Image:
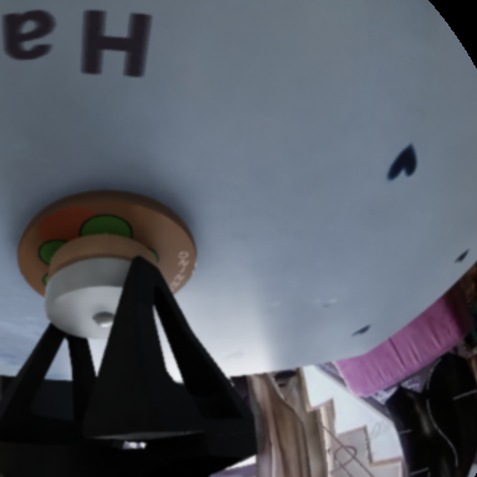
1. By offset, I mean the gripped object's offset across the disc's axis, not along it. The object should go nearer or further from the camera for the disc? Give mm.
Further, 2.4 mm.
